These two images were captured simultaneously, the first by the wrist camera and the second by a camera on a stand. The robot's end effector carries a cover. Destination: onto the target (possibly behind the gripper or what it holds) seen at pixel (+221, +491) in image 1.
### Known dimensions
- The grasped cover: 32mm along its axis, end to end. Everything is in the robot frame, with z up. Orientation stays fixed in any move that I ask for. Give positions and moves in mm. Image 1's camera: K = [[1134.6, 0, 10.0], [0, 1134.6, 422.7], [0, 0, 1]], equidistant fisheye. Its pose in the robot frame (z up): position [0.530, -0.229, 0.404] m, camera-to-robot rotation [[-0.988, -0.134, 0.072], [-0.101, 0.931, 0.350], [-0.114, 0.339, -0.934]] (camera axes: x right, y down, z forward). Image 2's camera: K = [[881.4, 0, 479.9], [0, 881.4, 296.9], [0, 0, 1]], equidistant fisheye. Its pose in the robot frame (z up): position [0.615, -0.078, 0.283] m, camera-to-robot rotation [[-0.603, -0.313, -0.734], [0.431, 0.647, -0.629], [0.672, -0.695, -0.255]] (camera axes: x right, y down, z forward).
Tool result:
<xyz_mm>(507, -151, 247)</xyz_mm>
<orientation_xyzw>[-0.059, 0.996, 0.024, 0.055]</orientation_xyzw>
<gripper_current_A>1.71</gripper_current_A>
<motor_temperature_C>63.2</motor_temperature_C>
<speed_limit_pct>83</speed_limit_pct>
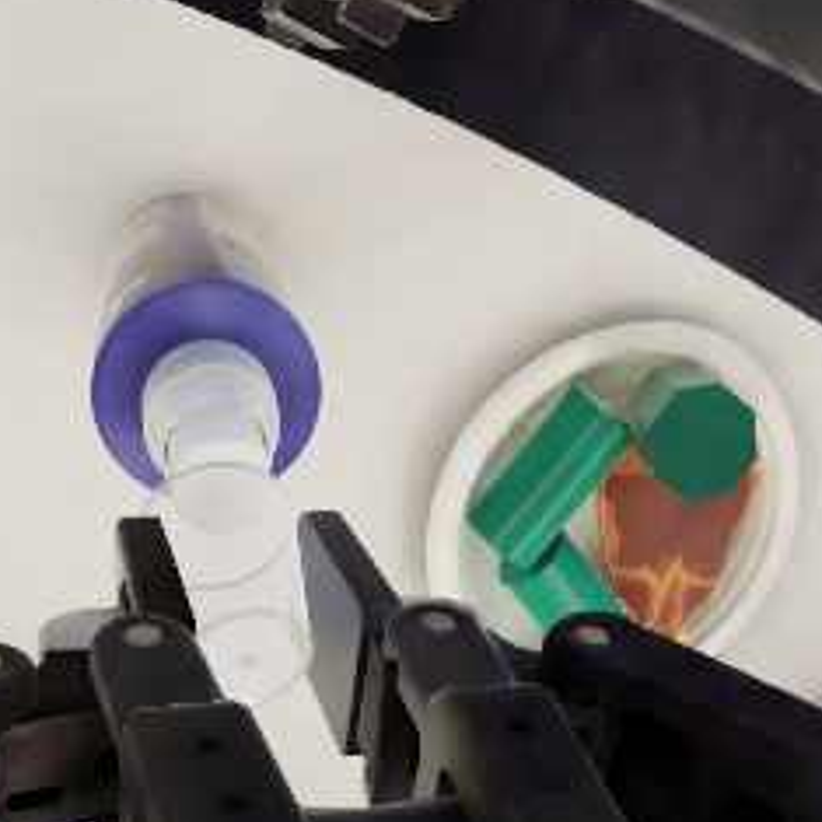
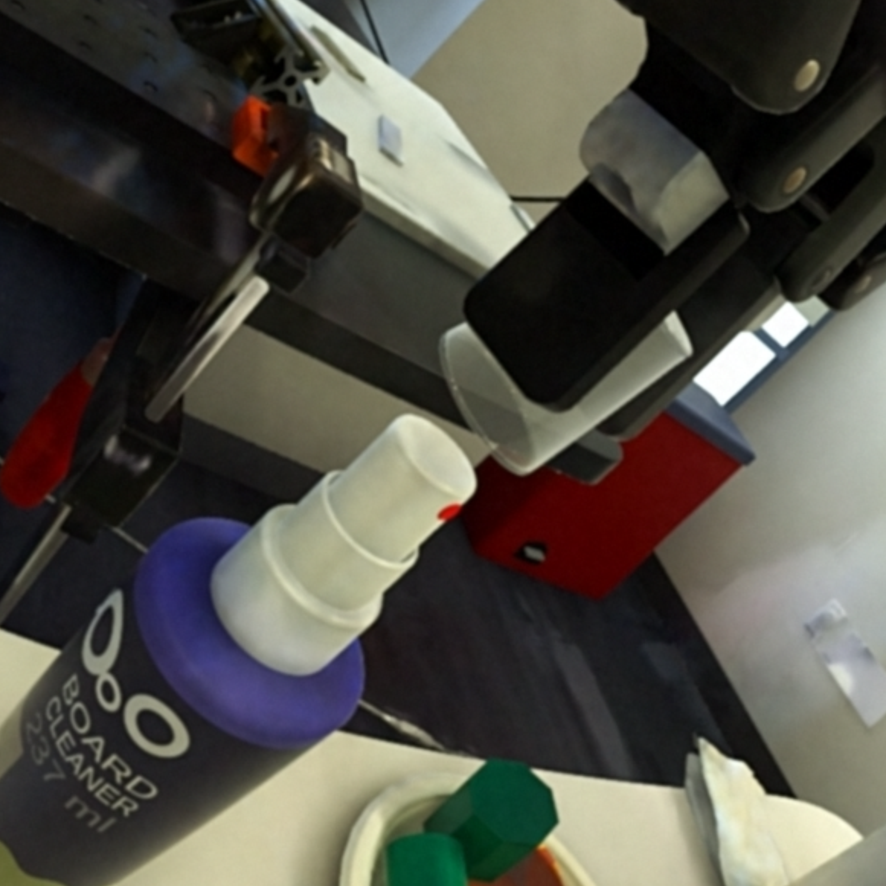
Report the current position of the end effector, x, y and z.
(507, -151, 247)
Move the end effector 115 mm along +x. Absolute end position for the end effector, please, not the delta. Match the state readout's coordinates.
(622, -151, 247)
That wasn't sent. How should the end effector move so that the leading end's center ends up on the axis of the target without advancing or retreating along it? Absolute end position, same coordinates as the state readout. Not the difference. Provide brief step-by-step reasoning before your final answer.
Now at (507, -151, 247)
Move by (-2, -1, 0)
x: 507 - 2 = 505
y: -151 - 1 = -152
z: 247 + 0 = 247
Answer: (505, -152, 247)
